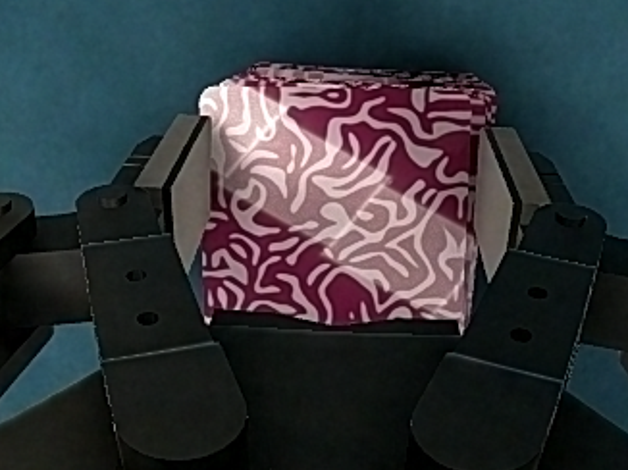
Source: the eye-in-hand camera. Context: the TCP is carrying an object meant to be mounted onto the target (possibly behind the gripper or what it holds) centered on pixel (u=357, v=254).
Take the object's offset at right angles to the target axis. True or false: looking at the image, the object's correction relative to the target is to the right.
True

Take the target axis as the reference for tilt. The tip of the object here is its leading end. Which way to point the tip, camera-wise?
Toward the camera.

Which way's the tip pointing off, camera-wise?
Away from the camera.

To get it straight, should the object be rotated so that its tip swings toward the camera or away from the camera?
Toward the camera
